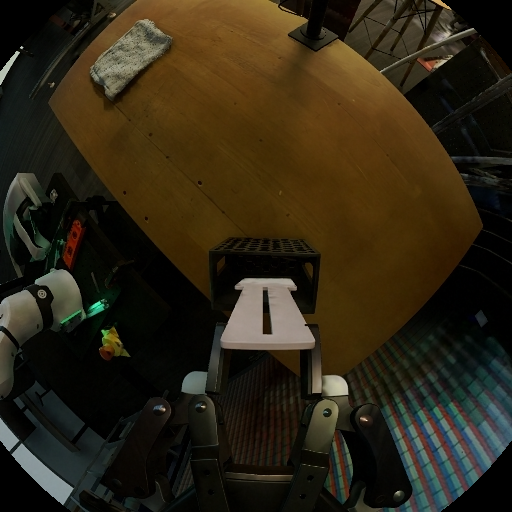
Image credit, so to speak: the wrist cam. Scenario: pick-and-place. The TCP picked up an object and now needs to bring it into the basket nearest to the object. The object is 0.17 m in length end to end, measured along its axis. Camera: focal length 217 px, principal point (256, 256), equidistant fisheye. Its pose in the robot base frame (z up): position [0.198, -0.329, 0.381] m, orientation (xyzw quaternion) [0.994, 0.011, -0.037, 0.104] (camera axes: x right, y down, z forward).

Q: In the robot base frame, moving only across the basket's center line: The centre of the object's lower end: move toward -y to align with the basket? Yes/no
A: No

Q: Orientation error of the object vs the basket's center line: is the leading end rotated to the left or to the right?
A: Left

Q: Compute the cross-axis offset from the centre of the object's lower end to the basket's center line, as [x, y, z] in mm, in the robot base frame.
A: [-5.3, 9.3, 0.0]

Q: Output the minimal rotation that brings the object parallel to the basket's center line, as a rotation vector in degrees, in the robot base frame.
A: [10, -3, 0]

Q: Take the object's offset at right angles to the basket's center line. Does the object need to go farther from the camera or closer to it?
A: Closer to the camera, by 8.9 mm.

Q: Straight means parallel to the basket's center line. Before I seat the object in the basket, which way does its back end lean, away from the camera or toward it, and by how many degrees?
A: Toward the camera, by 10 degrees.

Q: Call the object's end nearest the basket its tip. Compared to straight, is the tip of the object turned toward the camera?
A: No

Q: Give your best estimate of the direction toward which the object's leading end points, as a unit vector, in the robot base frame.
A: [-0.04, -0.17, -0.98]

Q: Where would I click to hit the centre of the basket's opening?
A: (263, 281)

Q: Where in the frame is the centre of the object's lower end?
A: (267, 290)

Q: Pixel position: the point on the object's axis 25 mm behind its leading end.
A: (268, 294)

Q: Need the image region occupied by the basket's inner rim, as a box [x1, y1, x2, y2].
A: [212, 253, 317, 306]

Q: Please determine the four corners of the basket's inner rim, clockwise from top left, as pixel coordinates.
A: (212, 253), (317, 256), (312, 306), (214, 302)

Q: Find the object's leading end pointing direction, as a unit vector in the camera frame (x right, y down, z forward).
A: [0.03, -0.04, 1.00]
